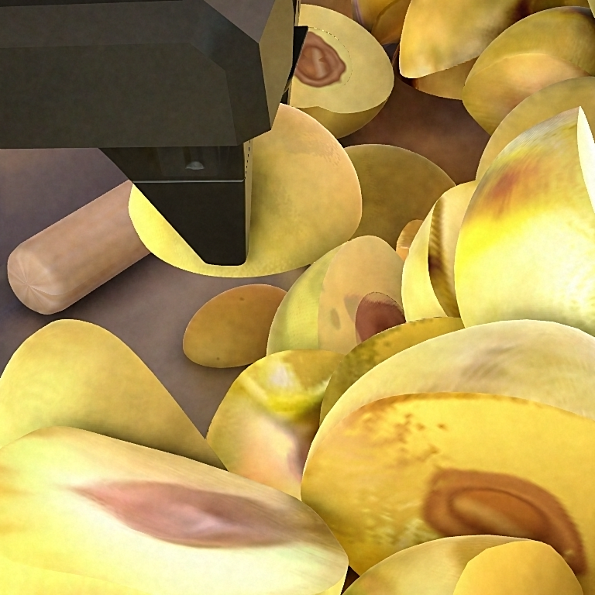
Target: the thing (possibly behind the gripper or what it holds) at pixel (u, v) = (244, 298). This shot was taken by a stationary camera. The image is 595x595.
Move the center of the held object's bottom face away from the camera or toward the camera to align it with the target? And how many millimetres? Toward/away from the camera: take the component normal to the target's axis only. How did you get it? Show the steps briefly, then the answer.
Lower end at (247, 209), target at (244, 298)
Gap along the axis ≈ 32.4 mm
Pushed straight on, it lands at (245, 304)
Its miss has a component of 6.0 px toward the camera
Scale that way ≈ 1.93 px/mm
Offset = 6.0 / 1.93 = 3.1 mm
Final answer: away, 3.1 mm

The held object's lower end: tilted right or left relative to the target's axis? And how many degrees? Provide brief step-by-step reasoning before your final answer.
Lower end at (247, 209)
20 mm back along its center line: (254, 148)
If it were straight, that would be at (248, 146)
The difference has a component of 5.2 px right
At about 3.69 px/mm, that's 5.2 / 3.69 = 1.4 mm
Its back end leans asin(1.4 / 20) = 4° that way, so its lower end points left
Final answer: left, 4 deg

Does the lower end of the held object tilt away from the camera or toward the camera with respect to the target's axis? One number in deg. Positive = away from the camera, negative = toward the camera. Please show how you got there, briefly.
Lower end at (247, 209)
20 mm back along its center line: (254, 148)
If it were straight, that would be at (248, 146)
The difference has a component of 2.2 px toward the camera
At about 1.75 px/mm, that's 2.2 / 1.75 = 1.3 mm
Its back end leans asin(1.3 / 20) = 4° that way, so its lower end points away from the camera
Final answer: 4
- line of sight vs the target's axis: 55 deg
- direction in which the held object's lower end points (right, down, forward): [-0.11, 0.78, 0.61]
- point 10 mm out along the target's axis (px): (245, 270)
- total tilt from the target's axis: 5 deg
